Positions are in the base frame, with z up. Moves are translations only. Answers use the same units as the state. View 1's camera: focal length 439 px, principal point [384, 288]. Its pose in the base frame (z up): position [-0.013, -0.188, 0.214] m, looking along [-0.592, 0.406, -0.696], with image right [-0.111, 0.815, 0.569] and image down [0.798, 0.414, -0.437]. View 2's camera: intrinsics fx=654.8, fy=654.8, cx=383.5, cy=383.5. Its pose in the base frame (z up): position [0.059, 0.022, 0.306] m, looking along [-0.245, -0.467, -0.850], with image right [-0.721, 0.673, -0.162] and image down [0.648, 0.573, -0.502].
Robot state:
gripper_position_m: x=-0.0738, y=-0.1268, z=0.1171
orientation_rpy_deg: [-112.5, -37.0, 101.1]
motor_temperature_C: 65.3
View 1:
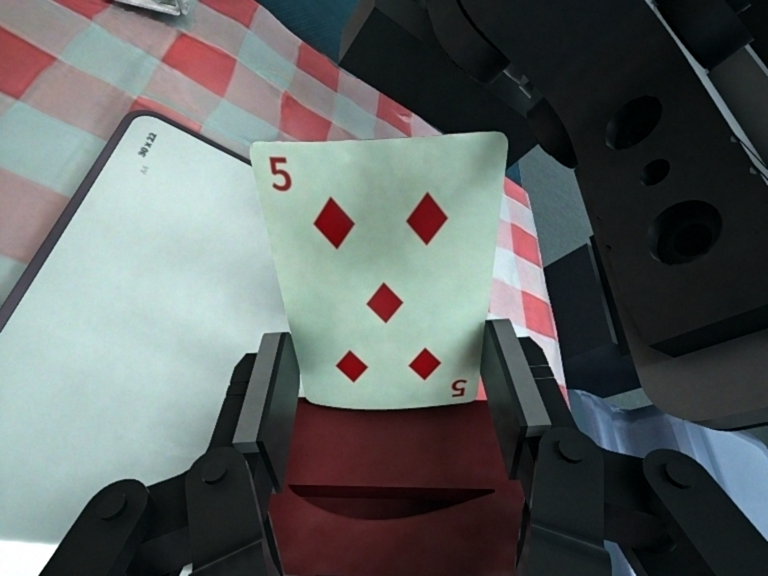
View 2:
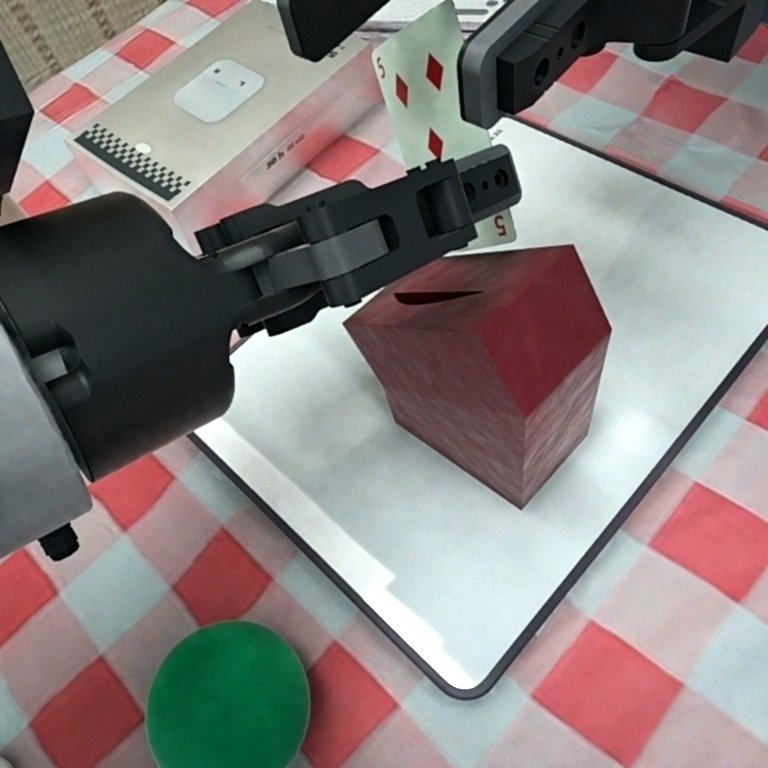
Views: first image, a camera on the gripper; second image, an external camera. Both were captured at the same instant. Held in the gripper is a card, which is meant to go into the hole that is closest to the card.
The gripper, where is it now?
x=-0.0738, y=-0.1268, z=0.1171

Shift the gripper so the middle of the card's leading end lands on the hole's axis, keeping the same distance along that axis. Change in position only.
x=0.0285, y=0.0016, z=0.0025
